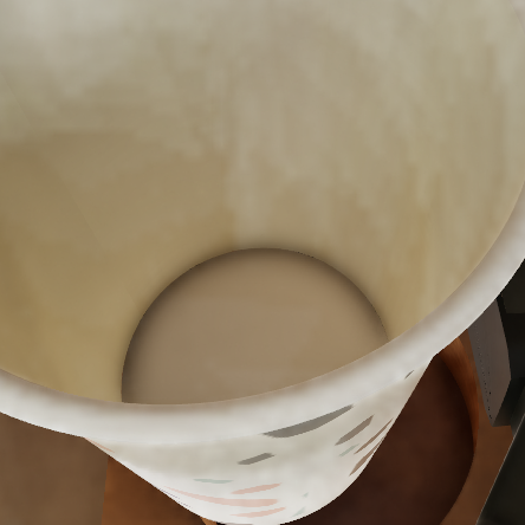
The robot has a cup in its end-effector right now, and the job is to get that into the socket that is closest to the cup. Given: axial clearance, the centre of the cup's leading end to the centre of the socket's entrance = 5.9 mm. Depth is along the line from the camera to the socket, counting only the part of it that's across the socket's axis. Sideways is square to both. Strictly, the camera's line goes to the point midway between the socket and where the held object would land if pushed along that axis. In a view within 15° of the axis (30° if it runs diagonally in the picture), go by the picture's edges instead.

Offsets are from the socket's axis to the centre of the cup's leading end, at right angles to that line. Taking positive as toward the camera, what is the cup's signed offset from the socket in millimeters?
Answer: -9 mm
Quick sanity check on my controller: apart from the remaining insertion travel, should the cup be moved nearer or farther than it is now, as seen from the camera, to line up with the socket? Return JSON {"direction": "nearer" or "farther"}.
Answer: {"direction": "nearer"}
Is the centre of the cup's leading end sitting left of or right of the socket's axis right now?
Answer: left
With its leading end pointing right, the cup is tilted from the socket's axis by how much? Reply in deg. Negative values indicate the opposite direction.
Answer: -6.2
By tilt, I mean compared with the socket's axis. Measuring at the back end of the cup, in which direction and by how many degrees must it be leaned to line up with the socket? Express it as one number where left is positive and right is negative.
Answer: +6.2°
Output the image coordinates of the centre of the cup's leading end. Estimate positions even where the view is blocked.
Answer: (258, 380)
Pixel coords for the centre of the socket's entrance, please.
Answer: (322, 401)
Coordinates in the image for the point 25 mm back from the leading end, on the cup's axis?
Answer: (251, 336)
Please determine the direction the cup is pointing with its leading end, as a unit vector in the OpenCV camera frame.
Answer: [0.03, 0.64, 0.76]
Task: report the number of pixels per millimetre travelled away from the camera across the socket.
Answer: 4.5
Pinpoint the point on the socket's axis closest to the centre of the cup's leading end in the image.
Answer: (319, 393)
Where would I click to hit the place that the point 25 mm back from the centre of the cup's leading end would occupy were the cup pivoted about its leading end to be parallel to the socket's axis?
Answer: (238, 339)
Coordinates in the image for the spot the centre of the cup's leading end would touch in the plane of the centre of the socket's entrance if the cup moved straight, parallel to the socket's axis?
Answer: (262, 389)
